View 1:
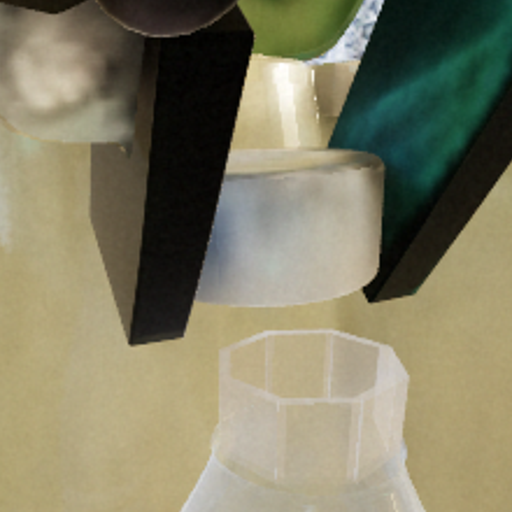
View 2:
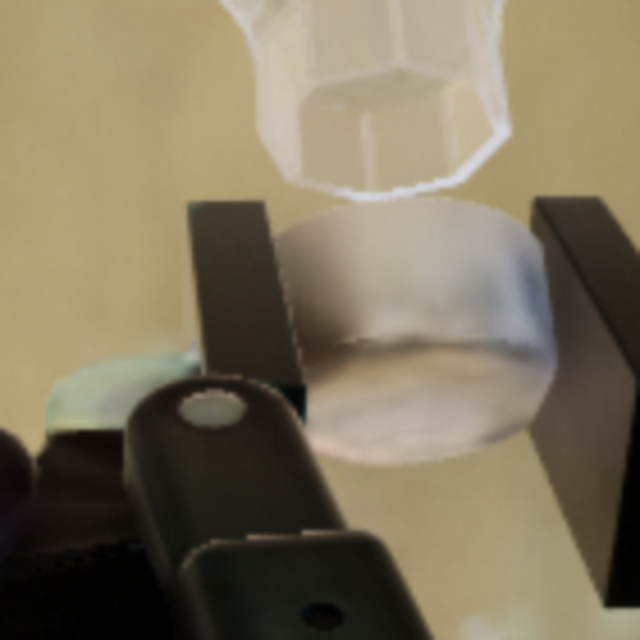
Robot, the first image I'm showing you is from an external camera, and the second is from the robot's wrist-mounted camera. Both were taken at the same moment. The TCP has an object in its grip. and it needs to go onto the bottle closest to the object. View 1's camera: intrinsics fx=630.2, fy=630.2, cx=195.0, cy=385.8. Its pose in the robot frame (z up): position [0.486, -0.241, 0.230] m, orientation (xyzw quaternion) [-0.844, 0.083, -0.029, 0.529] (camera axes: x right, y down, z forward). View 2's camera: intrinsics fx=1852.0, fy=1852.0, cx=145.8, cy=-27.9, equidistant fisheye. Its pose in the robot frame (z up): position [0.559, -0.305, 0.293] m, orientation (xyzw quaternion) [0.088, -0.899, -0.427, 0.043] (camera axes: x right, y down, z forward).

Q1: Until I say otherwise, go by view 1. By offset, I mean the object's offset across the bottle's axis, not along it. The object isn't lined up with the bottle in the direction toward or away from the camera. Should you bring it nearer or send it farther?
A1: Nearer
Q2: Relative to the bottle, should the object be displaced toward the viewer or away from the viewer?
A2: Toward the viewer
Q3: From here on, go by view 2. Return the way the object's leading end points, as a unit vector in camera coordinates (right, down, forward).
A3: [-0.01, -0.78, 0.62]
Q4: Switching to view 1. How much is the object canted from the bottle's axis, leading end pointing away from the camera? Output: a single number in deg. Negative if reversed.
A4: -0.3
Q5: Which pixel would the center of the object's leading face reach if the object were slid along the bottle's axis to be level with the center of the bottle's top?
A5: (261, 336)
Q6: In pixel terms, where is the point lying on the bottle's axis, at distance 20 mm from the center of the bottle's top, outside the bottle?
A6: (316, 190)
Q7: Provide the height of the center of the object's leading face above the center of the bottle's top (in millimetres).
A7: 8.4
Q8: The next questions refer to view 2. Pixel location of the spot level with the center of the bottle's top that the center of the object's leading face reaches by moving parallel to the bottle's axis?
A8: (388, 193)
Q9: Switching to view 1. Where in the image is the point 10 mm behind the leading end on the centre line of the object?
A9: (261, 193)
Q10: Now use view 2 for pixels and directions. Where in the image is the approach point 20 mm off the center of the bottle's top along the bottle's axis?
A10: (402, 329)
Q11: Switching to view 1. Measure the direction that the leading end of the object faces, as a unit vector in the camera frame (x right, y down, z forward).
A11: [0.05, 0.90, 0.43]
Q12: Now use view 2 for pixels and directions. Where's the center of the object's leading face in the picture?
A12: (395, 269)
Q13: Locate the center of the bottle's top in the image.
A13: (385, 134)
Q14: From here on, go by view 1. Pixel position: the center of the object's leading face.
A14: (262, 274)
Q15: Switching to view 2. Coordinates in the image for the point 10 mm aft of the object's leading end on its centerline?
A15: (403, 366)
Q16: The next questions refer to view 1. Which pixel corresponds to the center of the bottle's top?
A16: (308, 361)
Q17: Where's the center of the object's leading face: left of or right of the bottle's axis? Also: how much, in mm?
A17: 6.0 mm left
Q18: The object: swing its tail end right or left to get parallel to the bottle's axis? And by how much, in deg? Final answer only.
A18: 0.7° right
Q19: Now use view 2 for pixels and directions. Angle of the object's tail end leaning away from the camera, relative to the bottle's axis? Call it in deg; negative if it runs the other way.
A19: 0.7
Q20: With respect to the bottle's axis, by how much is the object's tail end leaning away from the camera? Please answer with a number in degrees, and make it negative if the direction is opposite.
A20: 0.7
